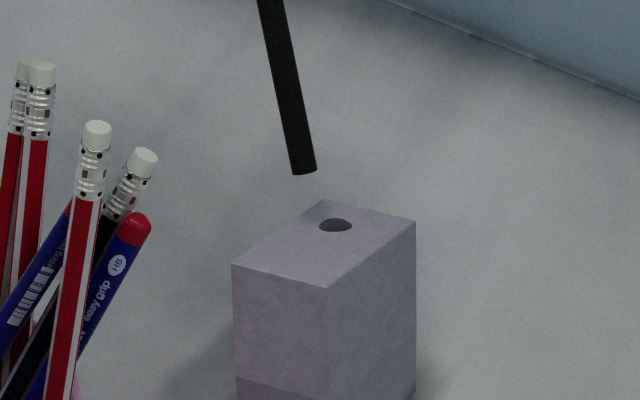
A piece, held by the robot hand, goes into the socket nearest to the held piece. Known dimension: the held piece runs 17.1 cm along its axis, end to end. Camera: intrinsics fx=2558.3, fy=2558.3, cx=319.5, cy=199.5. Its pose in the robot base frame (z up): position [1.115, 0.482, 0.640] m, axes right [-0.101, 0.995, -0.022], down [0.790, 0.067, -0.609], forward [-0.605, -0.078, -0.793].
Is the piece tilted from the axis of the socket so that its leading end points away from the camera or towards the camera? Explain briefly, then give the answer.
If it were straight, the piece would be seen about 66° from end-on
It's seen about 71° from end-on
Its tail end leans 71 - 66 = 5° away from the camera, so its leading end points towards the camera
=> Towards
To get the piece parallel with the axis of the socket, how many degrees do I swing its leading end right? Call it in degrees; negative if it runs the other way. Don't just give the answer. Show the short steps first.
Leading end at (304, 170)
30 mm back along its center line: (283, 69)
If it were straight, that would be at (302, 70)
The difference has a component of 18.4 px left
At about 3.64 px/mm, that's 18.4 / 3.64 = 5.1 mm
Its tail end leans asin(5.1 / 30) = 10° that way, so its leading end points right
=> -10
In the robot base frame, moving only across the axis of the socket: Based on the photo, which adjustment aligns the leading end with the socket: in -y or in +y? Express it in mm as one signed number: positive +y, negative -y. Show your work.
Move right ≈ 8.2 mm, along [-0.12, 0.99, -0.01]
Move away from the camera ≈ 0.6 mm, along [-0.88, -0.11, -0.47]
y: 8.2 × 0.99 + 0.6 × -0.11 = 8.1 mm
=> +8.1
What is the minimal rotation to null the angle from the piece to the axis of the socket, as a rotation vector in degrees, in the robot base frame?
[-9, 3, -5]
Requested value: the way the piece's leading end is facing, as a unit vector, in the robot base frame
[0.51, 0.22, -0.83]
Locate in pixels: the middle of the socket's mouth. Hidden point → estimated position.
(335, 225)
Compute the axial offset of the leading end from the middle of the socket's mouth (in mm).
17.4 mm
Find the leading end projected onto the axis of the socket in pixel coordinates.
(334, 168)
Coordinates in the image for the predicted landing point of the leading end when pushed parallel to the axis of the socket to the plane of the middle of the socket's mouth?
(306, 226)
